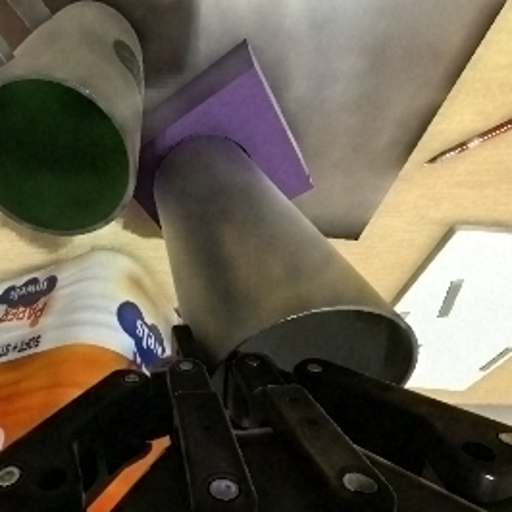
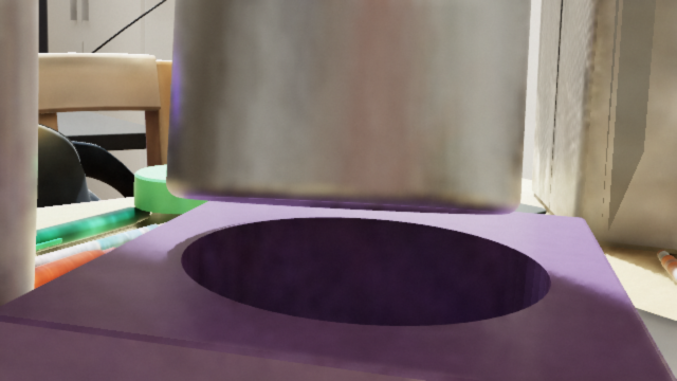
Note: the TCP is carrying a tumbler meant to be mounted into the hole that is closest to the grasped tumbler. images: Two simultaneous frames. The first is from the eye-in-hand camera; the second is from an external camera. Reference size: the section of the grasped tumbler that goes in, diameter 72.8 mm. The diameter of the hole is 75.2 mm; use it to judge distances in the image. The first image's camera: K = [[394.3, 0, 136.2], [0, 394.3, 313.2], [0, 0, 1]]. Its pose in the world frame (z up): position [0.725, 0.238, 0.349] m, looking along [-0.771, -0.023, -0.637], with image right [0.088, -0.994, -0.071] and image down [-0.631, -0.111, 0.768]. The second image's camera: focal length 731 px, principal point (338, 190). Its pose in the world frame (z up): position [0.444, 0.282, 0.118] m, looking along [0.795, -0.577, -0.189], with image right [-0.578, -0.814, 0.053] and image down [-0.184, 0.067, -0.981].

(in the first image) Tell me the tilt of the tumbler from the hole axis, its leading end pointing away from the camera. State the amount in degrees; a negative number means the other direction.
8
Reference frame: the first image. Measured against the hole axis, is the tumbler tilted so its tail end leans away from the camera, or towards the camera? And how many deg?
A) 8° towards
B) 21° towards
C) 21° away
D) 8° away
A
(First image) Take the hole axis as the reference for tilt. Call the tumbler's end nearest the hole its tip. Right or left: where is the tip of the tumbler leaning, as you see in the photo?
left
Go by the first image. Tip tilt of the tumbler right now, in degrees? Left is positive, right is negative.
+10°
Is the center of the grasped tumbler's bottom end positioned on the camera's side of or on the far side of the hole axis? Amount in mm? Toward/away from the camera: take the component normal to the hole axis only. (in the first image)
camera's side, 5.2 mm
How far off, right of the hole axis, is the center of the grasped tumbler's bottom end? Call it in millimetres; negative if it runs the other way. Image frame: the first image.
-2.0
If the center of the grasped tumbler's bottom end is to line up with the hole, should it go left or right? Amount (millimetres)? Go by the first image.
right, 2.0 mm
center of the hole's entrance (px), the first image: (204, 183)
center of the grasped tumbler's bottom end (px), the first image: (201, 185)
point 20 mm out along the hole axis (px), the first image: (205, 198)
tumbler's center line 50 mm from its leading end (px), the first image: (217, 215)
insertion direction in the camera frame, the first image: [0.07, -0.77, 0.64]
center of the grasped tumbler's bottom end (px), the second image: (342, 206)
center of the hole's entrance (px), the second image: (364, 258)
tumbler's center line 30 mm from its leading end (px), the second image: (349, 64)
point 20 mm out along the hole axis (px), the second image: (370, 164)
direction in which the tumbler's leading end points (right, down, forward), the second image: [-0.05, 1.00, -0.04]
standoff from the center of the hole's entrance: 10.5 mm
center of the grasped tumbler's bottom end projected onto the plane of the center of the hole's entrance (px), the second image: (339, 255)
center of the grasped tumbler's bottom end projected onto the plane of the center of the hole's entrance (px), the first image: (201, 177)
